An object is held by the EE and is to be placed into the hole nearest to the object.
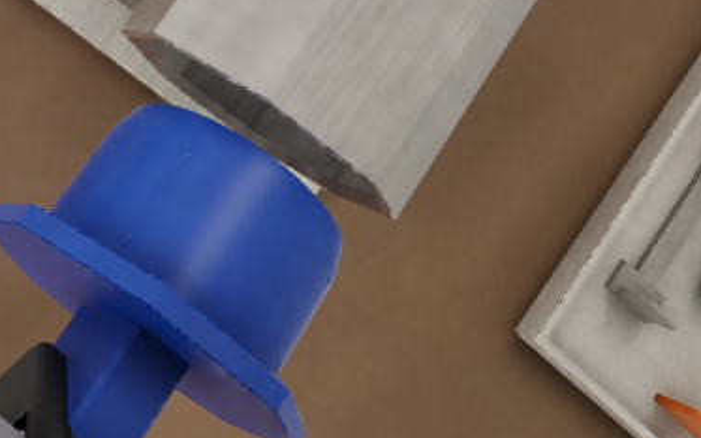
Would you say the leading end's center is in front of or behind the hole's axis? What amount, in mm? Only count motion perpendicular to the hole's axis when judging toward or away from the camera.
Hard to tell from this view: somewhere between 5 mm in front and 7 mm behind. A closer look or another angle would help.
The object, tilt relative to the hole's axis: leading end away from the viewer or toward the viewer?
away
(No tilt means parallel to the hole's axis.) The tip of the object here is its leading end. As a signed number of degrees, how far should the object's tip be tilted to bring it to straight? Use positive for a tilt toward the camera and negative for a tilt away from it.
+14°
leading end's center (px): (235, 182)
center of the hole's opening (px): (254, 123)
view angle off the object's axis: 72 deg
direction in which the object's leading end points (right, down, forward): [0.56, -0.73, 0.40]
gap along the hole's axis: 11 mm
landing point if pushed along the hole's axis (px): (268, 133)
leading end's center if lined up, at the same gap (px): (220, 172)
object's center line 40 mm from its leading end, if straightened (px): (108, 367)
